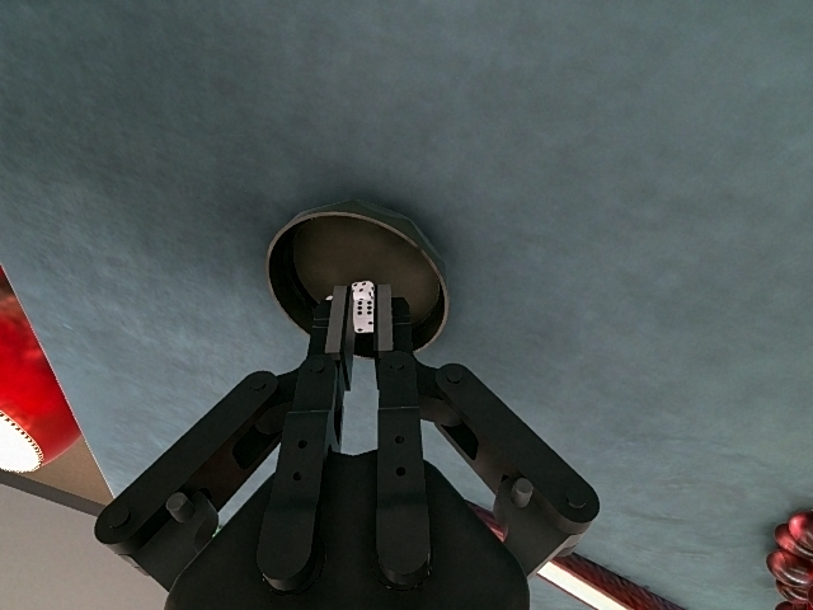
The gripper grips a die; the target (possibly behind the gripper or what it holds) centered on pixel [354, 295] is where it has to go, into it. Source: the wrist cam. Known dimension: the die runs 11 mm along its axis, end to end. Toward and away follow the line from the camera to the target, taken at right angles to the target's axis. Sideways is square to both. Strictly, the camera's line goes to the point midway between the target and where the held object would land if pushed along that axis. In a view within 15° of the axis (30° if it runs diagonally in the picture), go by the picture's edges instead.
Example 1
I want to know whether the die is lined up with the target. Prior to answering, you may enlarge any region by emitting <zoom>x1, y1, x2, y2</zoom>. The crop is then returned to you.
<zoom>140, 20, 540, 420</zoom>
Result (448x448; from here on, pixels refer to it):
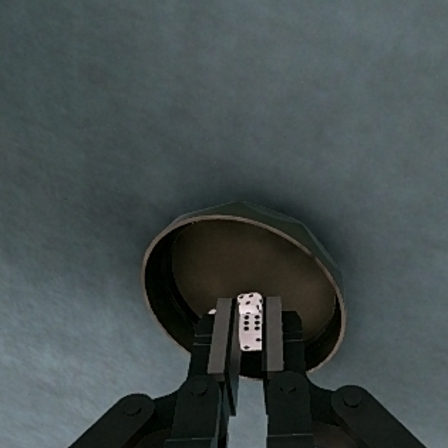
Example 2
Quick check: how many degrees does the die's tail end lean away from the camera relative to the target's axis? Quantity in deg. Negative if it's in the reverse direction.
+4
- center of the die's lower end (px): (252, 320)
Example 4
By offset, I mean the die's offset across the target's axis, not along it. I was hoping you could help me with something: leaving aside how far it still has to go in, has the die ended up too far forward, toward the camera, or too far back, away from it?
forward
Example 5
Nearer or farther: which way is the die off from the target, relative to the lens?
Nearer
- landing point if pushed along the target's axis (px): (256, 311)
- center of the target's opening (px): (240, 309)
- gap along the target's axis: 5.1 mm
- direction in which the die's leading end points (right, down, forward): [-0.04, -0.79, 0.61]
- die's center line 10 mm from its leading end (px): (252, 341)
